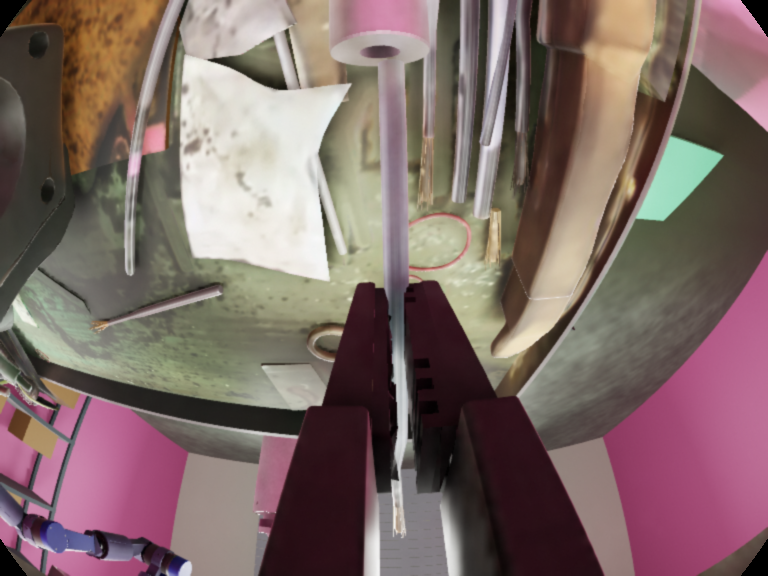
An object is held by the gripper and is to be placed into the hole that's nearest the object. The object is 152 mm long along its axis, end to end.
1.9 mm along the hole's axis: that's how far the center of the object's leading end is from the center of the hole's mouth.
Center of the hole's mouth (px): (379, 52)
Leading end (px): (391, 63)
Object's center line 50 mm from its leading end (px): (398, 314)
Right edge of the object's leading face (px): (404, 63)
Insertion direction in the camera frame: [-0.03, -0.93, -0.38]
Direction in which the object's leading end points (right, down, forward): [-0.03, -0.93, -0.36]
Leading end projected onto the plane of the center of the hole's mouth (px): (390, 54)
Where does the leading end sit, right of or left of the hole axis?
Right
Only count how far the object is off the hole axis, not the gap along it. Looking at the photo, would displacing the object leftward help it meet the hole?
Yes
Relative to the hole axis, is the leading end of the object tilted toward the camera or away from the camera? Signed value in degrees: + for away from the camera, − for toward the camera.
1
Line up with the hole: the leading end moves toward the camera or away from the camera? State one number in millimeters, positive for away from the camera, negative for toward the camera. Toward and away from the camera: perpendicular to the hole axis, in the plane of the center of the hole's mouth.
-1.6
